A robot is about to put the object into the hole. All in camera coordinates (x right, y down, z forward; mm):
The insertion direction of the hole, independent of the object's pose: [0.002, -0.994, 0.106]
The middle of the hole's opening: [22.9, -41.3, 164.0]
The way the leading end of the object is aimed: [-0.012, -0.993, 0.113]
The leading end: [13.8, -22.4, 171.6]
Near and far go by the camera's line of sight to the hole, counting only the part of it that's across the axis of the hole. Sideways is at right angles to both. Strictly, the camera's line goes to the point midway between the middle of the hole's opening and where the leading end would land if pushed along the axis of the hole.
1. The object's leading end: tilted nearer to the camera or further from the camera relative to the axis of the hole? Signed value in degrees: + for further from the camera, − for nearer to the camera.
0
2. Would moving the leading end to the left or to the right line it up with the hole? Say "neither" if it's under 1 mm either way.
right
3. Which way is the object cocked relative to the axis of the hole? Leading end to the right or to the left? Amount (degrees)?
left, 1°
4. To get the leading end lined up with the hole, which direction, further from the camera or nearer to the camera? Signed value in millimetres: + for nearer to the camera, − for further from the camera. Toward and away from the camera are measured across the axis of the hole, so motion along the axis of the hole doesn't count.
9
